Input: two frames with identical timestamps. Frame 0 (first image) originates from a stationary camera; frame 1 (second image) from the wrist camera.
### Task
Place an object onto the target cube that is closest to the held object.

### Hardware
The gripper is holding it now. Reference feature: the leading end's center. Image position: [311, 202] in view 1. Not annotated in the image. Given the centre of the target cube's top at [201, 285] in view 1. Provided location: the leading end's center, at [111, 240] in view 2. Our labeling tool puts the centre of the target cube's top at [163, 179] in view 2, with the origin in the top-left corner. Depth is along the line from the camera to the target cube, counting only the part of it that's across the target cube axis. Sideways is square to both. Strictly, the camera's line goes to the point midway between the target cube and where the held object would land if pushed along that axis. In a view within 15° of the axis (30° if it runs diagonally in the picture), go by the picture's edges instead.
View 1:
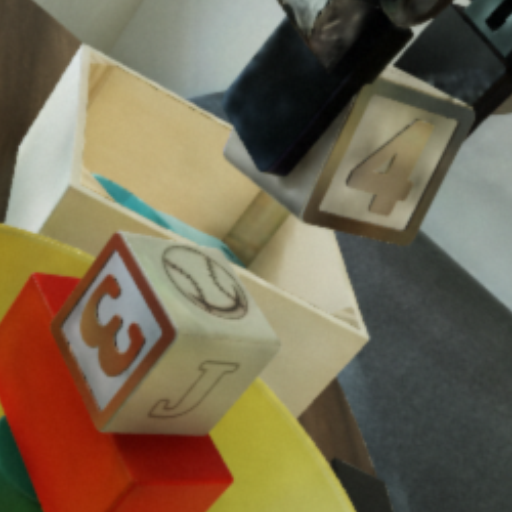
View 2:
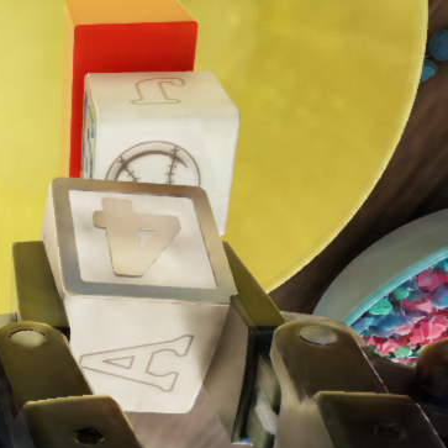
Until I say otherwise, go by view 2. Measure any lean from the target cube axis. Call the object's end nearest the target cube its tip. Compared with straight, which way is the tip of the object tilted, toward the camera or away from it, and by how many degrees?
Toward the camera, 14.4°

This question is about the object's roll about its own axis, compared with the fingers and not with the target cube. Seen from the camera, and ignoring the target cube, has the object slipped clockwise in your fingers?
Yes

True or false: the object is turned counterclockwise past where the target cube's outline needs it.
False

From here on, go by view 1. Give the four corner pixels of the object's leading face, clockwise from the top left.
[218, 158], [322, 184], [409, 249], [298, 224]

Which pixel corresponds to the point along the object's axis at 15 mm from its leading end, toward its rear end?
[343, 136]

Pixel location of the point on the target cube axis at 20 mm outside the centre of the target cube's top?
[257, 215]

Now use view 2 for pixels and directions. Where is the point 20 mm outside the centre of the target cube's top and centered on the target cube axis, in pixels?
[178, 220]

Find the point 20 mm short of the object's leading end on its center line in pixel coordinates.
[126, 314]

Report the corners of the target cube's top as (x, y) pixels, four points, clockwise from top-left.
[95, 115], [242, 113], [225, 238], [90, 240]

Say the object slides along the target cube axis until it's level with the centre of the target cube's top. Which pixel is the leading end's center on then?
[99, 188]

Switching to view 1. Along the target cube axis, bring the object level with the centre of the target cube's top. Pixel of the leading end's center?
[242, 286]

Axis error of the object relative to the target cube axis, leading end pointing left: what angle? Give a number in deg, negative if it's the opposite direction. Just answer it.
-12.9

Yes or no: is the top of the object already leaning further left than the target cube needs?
yes
